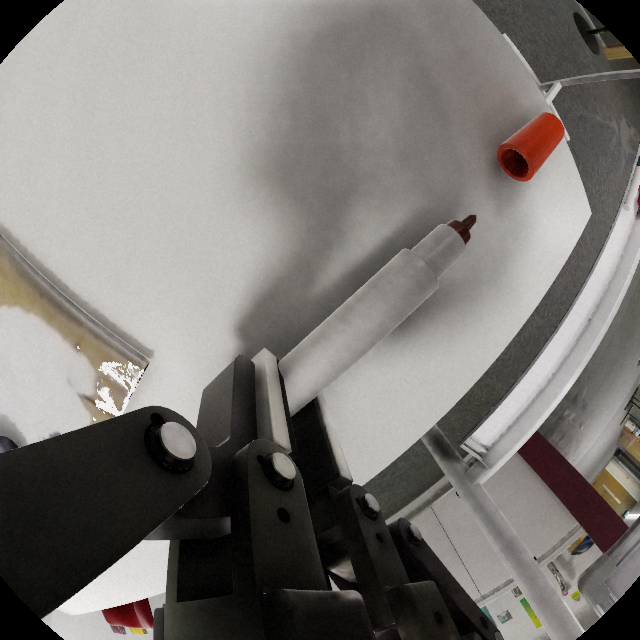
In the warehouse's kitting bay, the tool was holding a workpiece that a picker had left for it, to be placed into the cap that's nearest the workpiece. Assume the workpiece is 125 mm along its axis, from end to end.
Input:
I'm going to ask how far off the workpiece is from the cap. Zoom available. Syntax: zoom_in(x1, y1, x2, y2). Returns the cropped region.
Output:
zoom_in(370, 90, 540, 260)
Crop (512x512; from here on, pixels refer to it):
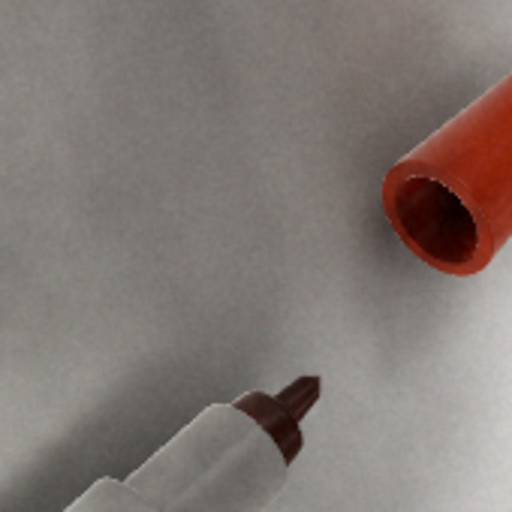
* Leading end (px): [321, 375]
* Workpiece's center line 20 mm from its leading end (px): [196, 495]
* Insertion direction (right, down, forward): [0.73, -0.67, -0.12]
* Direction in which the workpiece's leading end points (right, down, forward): [0.73, -0.67, -0.12]
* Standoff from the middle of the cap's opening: 3.14 cm
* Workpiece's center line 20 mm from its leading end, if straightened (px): [197, 496]
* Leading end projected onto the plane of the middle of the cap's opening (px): [464, 228]
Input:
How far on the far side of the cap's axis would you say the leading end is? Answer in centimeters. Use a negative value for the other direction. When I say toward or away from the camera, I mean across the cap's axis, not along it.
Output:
-0.32
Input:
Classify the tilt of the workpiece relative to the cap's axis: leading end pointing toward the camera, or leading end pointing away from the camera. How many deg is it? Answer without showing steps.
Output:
Away, 0.2°
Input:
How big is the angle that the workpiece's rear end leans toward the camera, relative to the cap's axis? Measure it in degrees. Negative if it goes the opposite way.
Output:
0.2
